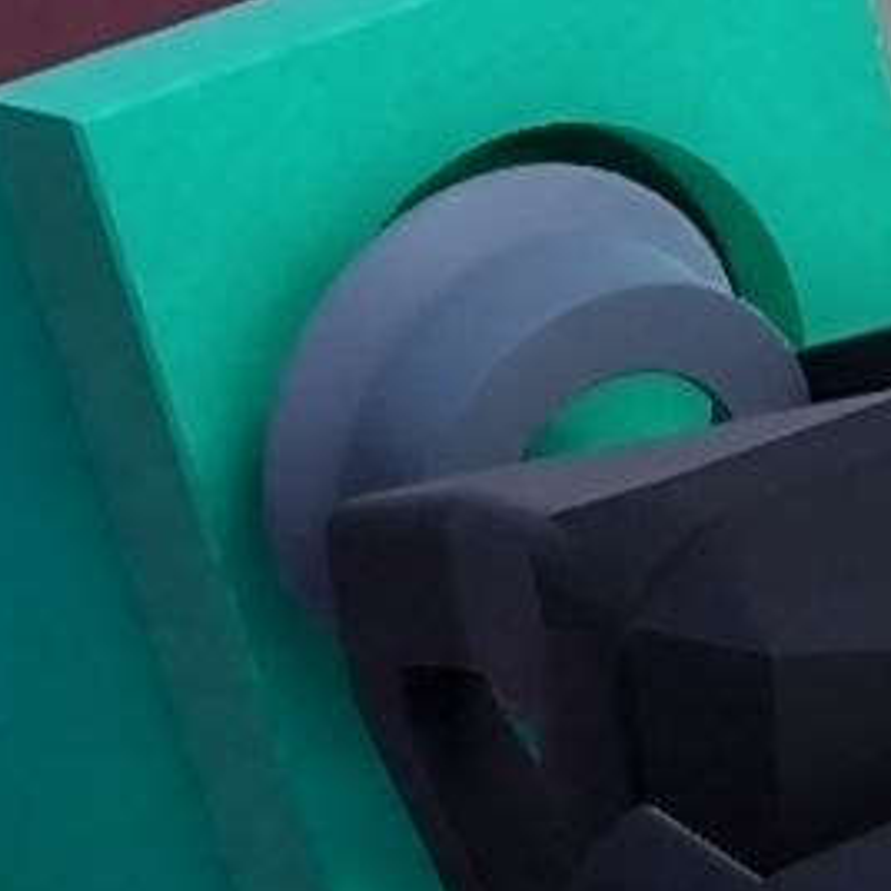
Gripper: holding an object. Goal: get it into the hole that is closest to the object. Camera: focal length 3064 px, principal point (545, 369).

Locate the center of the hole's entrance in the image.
(572, 393)
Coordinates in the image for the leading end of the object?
(508, 428)
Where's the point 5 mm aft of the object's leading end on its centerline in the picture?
(545, 454)
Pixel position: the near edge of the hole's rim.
(336, 309)
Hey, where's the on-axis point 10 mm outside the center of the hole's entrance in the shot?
(635, 414)
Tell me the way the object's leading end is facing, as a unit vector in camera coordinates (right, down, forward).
[-0.51, -0.33, 0.80]
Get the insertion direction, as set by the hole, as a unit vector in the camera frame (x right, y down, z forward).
[-0.43, -0.14, 0.89]
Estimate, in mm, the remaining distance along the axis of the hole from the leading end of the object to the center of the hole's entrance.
6.3 mm
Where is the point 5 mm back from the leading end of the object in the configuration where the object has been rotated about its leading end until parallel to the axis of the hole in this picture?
(539, 440)
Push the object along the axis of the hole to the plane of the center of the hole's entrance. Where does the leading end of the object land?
(471, 415)
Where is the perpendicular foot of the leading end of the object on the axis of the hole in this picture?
(611, 406)
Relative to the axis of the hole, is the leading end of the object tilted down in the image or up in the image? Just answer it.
up
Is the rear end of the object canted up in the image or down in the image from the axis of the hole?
down
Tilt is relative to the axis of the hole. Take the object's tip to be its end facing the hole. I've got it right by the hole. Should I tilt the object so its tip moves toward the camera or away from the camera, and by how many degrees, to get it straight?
Tip away from the camera, 10°
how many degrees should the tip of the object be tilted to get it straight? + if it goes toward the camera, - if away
-10°
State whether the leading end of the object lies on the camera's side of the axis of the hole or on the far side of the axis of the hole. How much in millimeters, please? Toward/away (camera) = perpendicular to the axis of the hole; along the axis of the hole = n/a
camera's side, 7.0 mm
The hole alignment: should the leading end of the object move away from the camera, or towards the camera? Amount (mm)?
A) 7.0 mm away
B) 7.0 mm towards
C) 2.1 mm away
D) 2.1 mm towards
A
